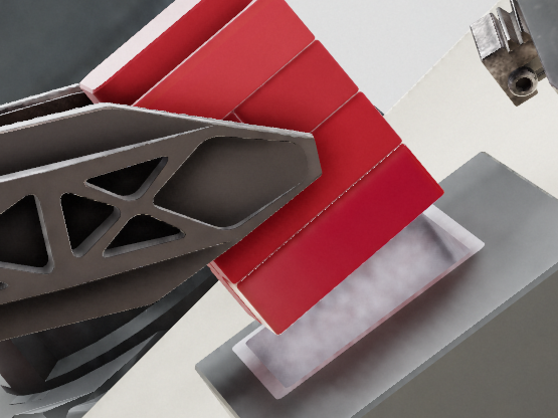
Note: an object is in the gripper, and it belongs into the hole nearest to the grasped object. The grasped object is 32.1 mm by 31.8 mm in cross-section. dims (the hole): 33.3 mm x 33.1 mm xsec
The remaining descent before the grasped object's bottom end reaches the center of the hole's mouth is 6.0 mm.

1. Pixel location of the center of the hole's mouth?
(355, 297)

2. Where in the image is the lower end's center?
(345, 255)

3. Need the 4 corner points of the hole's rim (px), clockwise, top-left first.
(244, 342), (420, 211), (472, 250), (286, 389)

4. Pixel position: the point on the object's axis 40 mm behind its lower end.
(169, 46)

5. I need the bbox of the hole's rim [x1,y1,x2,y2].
[244, 211, 472, 389]

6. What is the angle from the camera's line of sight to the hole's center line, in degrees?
74 deg

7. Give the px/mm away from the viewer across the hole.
1.9

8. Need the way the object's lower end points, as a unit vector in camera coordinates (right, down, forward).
[0.63, 0.76, 0.16]

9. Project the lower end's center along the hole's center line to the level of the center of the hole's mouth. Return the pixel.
(368, 287)

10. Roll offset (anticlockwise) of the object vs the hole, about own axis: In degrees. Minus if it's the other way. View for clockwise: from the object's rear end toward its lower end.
+1

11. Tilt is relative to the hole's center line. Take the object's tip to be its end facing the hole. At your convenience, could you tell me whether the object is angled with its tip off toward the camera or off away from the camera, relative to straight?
Toward

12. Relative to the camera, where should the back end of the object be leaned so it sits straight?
Toward the camera

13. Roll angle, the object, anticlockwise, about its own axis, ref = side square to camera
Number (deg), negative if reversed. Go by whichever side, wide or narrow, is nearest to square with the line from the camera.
+4

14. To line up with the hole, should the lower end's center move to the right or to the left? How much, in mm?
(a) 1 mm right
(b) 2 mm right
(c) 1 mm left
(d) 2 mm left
d

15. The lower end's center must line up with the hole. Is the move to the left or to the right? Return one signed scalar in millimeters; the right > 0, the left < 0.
-2

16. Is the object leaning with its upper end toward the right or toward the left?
Its upper end is leaning toward the left.

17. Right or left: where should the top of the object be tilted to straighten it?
right
